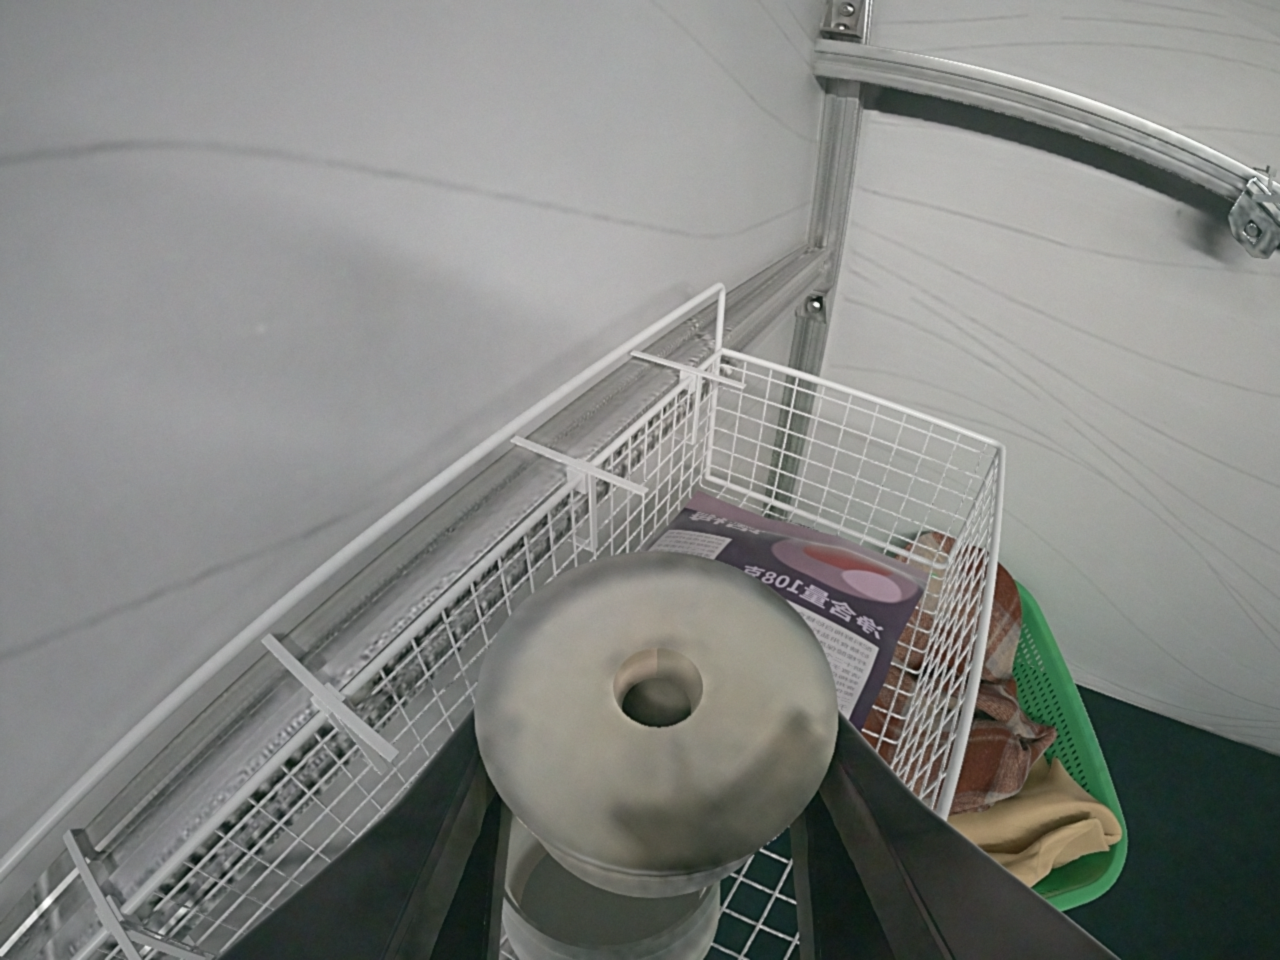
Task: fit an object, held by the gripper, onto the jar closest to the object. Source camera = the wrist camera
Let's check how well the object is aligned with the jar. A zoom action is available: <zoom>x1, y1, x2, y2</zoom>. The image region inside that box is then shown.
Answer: <zoom>390, 400, 950, 960</zoom>
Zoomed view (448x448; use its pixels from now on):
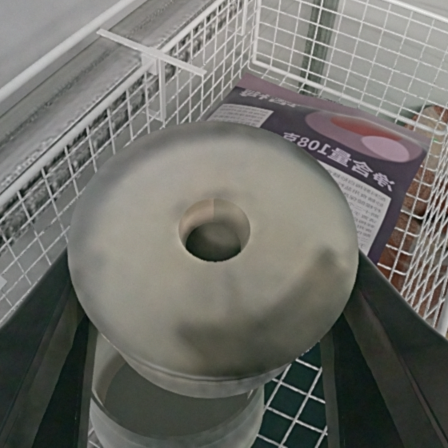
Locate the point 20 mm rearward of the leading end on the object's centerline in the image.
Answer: (212, 263)
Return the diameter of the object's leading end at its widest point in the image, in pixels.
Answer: 213 px
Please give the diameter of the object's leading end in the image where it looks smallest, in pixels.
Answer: 194 px
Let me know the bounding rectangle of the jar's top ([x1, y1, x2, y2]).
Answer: [78, 270, 265, 440]
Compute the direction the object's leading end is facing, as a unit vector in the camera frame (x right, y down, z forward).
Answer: [0.00, 0.71, 0.70]
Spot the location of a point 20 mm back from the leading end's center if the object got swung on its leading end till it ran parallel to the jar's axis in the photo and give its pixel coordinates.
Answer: (213, 254)
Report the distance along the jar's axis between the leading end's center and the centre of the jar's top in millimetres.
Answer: 12.7 mm
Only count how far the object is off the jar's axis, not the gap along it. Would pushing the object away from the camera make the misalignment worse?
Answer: Yes
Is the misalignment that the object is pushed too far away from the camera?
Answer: Yes
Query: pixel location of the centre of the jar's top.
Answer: (171, 351)
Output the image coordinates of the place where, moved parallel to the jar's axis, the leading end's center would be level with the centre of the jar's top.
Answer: (208, 313)
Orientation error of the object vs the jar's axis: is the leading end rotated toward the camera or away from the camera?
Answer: Away
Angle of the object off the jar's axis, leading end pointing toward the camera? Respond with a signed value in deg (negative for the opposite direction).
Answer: -6
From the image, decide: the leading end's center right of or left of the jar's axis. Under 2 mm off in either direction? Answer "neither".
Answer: Right
